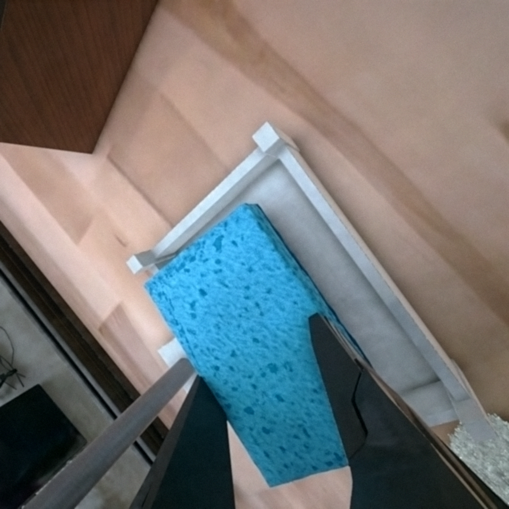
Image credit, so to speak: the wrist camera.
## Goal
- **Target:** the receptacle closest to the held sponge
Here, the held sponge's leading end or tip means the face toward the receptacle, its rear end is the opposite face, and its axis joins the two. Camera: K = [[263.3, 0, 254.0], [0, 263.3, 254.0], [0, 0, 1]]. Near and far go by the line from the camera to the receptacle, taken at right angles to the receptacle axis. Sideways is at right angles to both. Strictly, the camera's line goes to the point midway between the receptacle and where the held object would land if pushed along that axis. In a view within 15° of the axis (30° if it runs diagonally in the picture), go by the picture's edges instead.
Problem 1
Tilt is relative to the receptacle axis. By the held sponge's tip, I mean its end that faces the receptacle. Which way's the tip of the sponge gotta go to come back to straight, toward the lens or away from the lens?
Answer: Toward

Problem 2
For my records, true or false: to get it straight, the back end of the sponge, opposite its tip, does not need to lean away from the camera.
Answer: False

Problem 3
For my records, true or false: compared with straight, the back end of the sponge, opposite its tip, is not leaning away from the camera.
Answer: True

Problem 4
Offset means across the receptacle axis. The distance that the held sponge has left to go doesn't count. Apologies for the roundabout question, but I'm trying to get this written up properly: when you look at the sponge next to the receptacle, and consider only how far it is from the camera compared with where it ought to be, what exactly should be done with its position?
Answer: Move it closer to the camera

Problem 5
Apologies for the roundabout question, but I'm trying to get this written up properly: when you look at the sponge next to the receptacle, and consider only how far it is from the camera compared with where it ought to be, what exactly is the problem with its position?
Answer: It's too far from the camera

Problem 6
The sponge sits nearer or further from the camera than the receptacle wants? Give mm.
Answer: Further, 4.9 mm.

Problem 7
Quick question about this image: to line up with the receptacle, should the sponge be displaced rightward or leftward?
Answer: It should be displaced rightward.

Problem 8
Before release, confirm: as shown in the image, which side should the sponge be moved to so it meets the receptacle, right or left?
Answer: Right

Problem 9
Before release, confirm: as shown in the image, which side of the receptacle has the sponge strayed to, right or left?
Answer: Left
